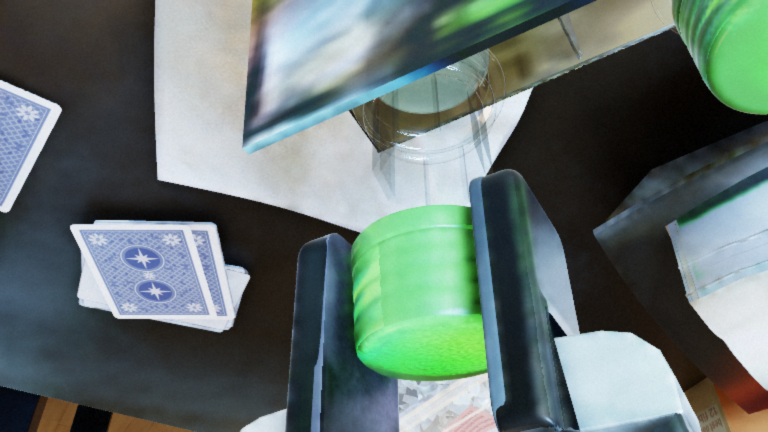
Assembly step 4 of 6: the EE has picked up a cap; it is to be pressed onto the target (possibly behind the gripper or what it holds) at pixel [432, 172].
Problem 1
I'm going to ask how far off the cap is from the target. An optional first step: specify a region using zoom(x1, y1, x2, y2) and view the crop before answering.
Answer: zoom(190, 60, 540, 410)
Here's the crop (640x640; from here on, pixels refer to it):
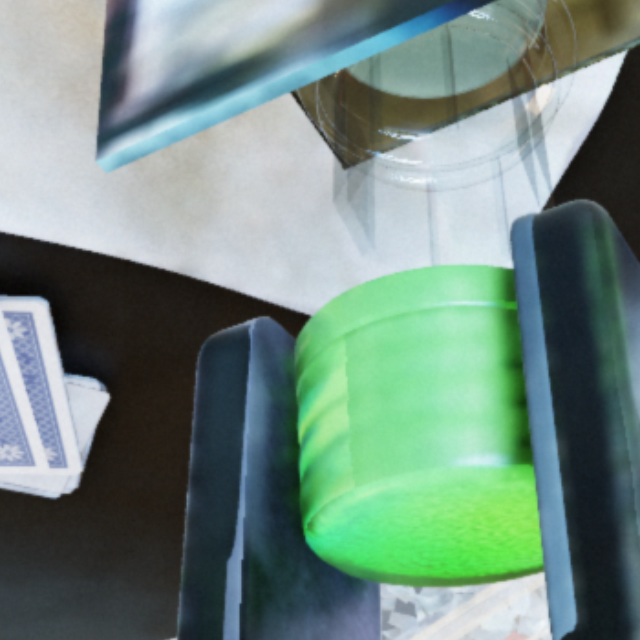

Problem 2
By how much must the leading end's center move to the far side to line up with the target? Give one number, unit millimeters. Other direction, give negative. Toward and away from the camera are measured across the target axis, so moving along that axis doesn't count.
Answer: -2

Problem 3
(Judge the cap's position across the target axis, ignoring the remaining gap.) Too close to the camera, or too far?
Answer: Too far.

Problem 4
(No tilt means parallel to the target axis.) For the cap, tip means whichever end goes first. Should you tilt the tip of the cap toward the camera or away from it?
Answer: away

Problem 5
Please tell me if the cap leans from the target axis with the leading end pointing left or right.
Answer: Left

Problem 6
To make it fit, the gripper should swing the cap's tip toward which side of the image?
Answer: Right
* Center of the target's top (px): (444, 205)
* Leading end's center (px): (443, 344)
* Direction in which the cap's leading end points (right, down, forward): [-0.05, -0.84, 0.54]
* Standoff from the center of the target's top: 15 mm
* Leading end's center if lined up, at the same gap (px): (453, 331)
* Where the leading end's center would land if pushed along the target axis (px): (435, 218)
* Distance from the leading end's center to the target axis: 2 mm
